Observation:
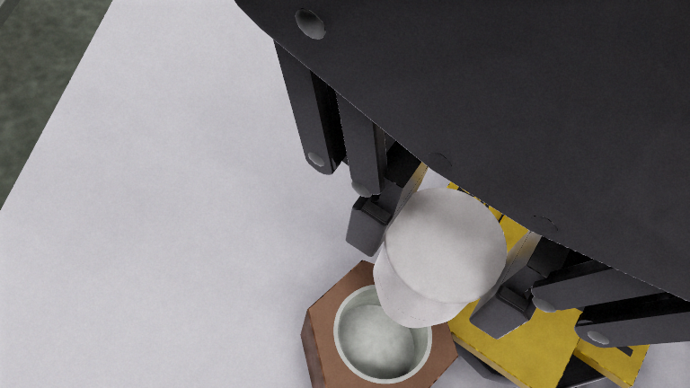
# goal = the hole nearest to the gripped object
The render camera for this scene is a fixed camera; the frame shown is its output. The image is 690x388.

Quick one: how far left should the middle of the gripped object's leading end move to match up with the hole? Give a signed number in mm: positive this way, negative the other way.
6.0
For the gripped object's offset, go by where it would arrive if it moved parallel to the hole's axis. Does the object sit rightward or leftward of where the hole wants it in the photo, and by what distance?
Rightward, 6.0 mm
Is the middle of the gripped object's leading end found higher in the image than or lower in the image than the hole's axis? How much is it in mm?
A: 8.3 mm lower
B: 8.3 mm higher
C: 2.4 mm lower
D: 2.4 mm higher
B
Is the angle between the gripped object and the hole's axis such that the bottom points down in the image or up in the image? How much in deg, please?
1 degree up
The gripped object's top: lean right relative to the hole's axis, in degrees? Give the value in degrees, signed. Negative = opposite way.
-1
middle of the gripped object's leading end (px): x=419, y=282
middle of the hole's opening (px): x=383, y=332
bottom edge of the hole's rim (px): x=384, y=379
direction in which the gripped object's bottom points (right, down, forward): [-0.11, 0.45, 0.89]
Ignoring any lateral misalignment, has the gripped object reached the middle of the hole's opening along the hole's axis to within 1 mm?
no
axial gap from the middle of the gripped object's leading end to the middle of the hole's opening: 16.4 mm
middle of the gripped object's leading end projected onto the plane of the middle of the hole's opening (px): x=404, y=302
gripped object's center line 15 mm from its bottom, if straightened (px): x=435, y=260
